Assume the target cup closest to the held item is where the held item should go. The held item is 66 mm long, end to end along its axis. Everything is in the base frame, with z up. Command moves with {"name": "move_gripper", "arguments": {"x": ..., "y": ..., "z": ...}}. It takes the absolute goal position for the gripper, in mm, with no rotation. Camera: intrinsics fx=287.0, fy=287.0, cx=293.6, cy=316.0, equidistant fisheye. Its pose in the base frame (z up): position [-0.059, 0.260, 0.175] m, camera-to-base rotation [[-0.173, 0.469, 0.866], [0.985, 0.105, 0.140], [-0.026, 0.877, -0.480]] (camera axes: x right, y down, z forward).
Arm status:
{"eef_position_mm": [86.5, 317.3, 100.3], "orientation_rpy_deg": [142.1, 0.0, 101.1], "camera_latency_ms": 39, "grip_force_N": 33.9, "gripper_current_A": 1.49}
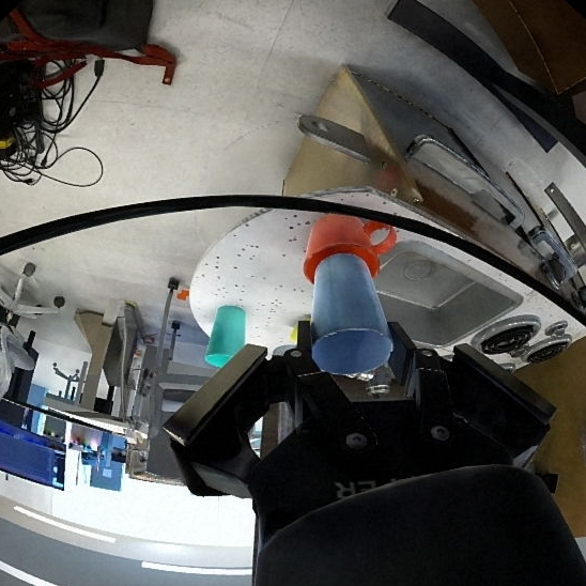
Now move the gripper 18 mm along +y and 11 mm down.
{"name": "move_gripper", "arguments": {"x": 86.5, "y": 335.3, "z": 89.3}}

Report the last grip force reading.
33.9 N
